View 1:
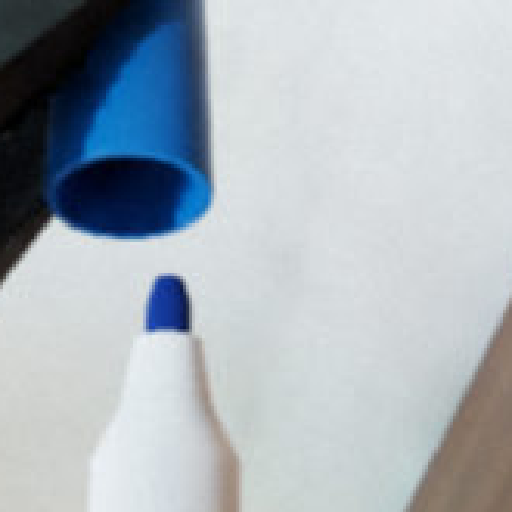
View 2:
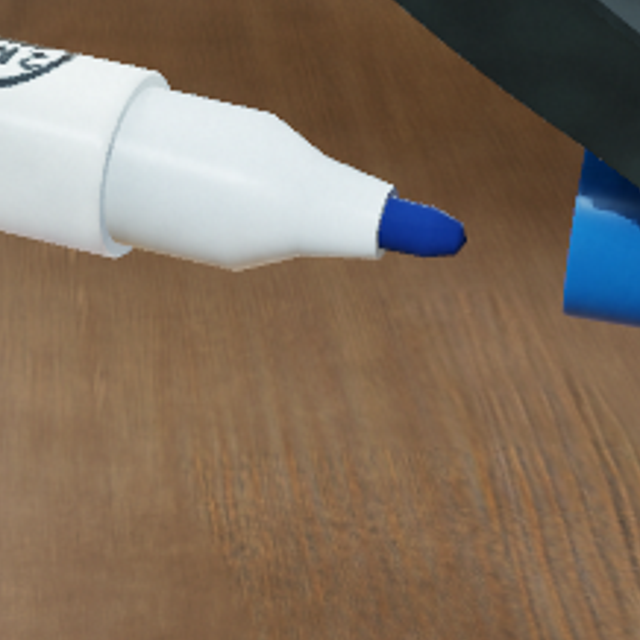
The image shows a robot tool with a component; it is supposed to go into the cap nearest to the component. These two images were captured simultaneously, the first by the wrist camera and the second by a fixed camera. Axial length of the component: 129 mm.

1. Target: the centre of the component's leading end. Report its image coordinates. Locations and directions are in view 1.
(169, 273)

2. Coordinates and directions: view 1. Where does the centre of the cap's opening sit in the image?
(128, 197)

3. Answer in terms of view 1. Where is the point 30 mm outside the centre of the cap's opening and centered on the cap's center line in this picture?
(126, 505)

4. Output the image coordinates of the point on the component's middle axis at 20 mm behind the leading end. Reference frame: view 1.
(164, 491)

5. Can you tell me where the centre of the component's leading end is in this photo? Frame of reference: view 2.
(467, 241)

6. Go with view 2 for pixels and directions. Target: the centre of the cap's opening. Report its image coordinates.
(578, 215)

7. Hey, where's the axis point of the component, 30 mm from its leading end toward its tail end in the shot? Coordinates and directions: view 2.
(110, 158)

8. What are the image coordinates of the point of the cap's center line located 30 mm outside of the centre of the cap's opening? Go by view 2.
(194, 155)

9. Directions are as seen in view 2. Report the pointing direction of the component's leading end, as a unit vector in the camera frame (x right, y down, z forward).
[0.94, 0.21, -0.28]

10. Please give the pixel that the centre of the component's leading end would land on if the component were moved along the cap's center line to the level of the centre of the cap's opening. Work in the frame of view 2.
(572, 258)

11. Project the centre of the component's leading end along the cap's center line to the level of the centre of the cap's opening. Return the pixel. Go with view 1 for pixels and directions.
(168, 199)

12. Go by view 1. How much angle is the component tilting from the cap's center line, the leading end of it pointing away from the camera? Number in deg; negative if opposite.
-7

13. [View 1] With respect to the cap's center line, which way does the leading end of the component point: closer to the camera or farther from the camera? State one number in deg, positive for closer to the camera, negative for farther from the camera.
7

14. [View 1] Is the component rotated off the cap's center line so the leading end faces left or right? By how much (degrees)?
Right, 1°
